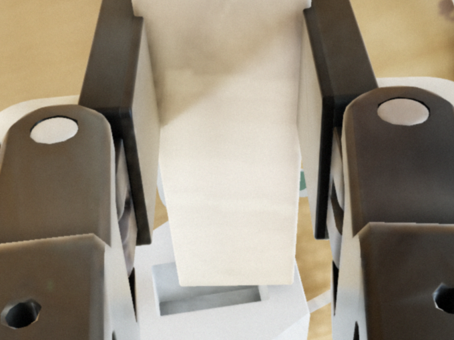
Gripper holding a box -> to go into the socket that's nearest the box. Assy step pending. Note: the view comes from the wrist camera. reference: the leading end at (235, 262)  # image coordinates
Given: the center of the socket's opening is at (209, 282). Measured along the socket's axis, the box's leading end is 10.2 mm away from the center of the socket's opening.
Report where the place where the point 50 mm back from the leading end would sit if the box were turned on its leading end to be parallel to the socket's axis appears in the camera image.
(229, 95)

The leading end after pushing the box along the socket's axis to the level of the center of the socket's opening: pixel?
(236, 286)

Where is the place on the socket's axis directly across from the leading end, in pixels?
(206, 258)

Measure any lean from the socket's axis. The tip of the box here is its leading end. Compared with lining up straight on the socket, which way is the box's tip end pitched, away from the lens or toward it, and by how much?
Toward the lens, 2°

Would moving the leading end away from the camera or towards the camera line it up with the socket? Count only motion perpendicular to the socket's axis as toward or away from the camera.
away

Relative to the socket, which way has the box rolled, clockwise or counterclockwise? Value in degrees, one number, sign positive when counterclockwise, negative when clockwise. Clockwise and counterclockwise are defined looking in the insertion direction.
-9

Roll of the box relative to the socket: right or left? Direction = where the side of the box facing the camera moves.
left

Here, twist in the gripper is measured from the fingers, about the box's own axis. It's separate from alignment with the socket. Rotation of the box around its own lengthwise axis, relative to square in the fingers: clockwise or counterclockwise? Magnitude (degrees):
clockwise, 2°

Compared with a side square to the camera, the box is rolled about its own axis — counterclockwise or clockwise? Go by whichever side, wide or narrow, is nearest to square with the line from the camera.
clockwise
